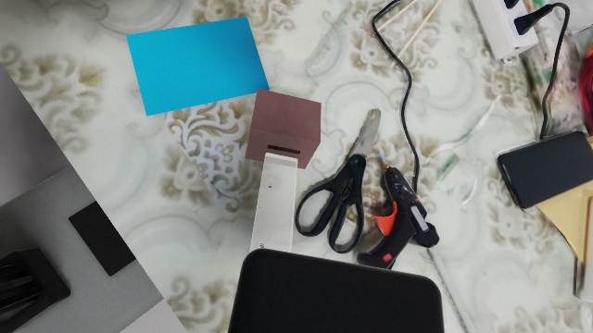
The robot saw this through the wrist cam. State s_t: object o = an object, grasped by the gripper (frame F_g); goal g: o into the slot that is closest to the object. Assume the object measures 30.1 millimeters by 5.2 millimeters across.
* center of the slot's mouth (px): (284, 149)
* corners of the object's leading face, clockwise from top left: (266, 152), (297, 158), (296, 161), (265, 155)
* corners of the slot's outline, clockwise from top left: (268, 144), (300, 150), (299, 154), (267, 148)
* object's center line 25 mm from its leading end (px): (278, 179)
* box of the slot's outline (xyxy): [267, 144, 300, 154]
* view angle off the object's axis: 52°
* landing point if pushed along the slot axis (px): (282, 149)
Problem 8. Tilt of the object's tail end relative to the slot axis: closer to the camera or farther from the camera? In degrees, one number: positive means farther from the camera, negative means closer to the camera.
-5
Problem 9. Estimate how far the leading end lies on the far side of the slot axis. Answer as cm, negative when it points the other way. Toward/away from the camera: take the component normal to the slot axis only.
0.07
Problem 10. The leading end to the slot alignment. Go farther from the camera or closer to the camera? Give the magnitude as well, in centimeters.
0.07 cm closer
